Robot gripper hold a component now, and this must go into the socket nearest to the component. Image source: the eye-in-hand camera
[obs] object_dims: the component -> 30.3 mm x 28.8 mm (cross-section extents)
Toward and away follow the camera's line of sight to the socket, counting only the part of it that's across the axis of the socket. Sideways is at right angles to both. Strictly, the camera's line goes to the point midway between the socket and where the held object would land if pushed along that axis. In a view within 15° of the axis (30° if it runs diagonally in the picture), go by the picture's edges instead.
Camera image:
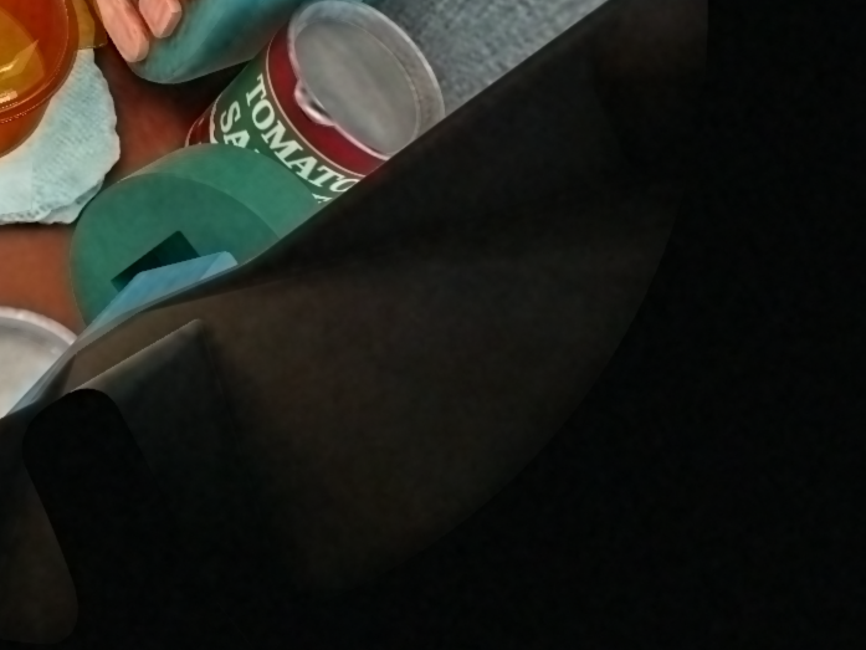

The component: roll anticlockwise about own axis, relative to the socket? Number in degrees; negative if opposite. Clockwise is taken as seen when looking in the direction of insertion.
-10
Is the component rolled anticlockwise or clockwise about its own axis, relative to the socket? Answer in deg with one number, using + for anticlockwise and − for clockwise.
-10
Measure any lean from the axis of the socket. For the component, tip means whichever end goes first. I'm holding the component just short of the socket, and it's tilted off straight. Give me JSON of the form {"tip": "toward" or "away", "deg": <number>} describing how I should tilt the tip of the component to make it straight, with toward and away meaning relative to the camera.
{"tip": "away", "deg": 20}
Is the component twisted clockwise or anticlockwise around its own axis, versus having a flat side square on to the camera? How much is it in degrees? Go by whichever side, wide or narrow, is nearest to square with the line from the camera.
29 degrees clockwise
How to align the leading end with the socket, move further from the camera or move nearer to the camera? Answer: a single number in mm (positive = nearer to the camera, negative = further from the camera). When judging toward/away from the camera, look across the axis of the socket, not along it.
-21.5
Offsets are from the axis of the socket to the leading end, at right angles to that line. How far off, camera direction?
21.5 mm too close to the camera.
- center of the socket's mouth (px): (177, 302)
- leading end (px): (221, 314)
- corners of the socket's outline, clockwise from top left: (109, 280), (178, 229), (255, 327), (177, 367)
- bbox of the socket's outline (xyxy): [109, 229, 255, 367]
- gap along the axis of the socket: 19.9 mm
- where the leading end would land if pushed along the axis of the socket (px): (250, 273)
